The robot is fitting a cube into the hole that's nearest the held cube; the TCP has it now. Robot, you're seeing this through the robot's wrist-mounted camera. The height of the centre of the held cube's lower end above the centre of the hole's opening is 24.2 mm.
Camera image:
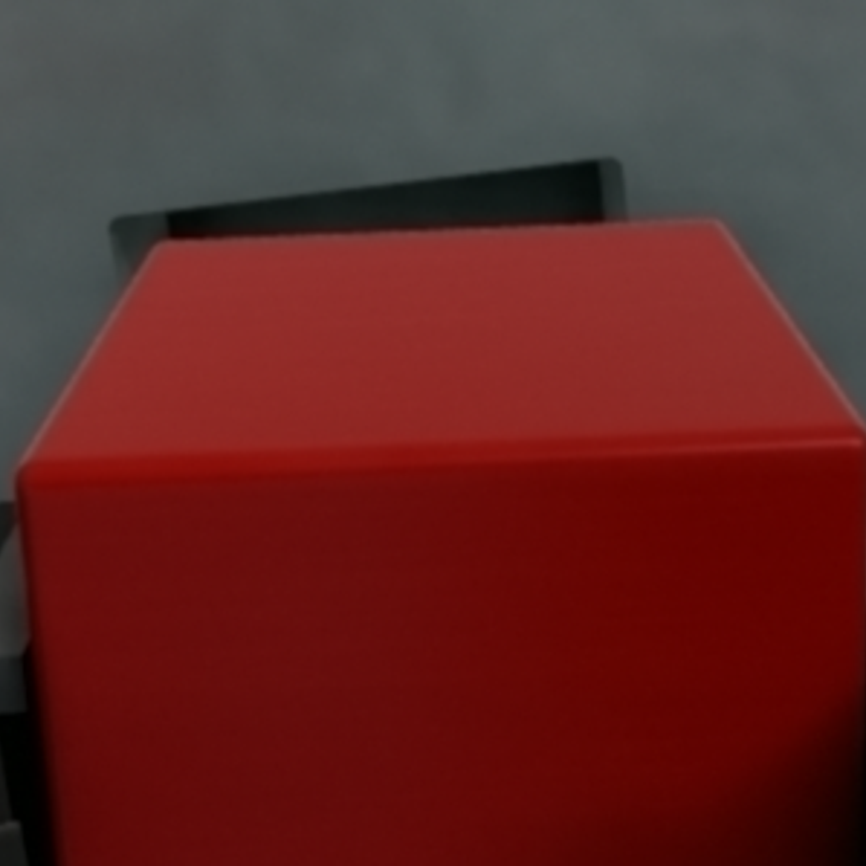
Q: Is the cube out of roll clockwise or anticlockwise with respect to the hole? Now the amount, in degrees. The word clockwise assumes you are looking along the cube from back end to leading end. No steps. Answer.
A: clockwise, 5°

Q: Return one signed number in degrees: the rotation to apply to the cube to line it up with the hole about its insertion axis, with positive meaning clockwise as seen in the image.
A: -5

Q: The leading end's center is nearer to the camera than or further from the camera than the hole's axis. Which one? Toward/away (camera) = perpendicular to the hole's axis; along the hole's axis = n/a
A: nearer

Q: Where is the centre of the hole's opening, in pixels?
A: (397, 426)

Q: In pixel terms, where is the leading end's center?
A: (449, 490)

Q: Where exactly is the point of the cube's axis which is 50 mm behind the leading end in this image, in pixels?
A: (461, 830)

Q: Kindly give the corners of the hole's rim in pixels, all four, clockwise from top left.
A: (105, 217), (621, 155), (666, 619), (189, 677)

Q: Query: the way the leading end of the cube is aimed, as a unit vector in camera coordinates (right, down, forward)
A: [-0.04, -0.25, 0.97]

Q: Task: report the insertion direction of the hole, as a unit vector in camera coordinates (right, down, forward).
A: [-0.04, -0.25, 0.97]

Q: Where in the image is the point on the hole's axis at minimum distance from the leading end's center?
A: (392, 526)

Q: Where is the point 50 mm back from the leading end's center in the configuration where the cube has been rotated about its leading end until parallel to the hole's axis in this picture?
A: (458, 831)

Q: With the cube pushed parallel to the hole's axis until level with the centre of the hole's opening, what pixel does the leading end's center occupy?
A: (447, 395)
